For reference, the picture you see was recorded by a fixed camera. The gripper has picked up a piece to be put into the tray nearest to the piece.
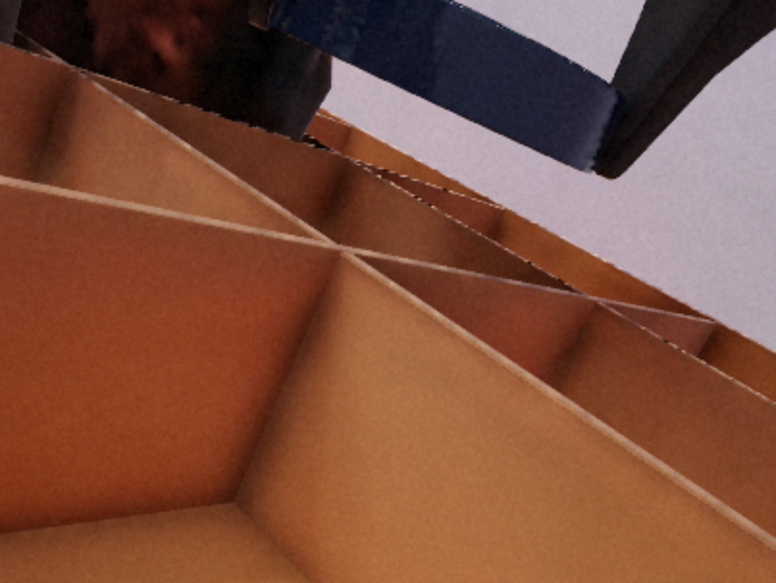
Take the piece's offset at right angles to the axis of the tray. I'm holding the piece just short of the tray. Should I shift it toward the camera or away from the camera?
I should shift it away from the camera.
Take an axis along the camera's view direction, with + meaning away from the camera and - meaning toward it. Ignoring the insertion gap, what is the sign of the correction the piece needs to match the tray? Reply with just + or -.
+
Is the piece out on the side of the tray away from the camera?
No
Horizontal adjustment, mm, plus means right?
-8.6 mm
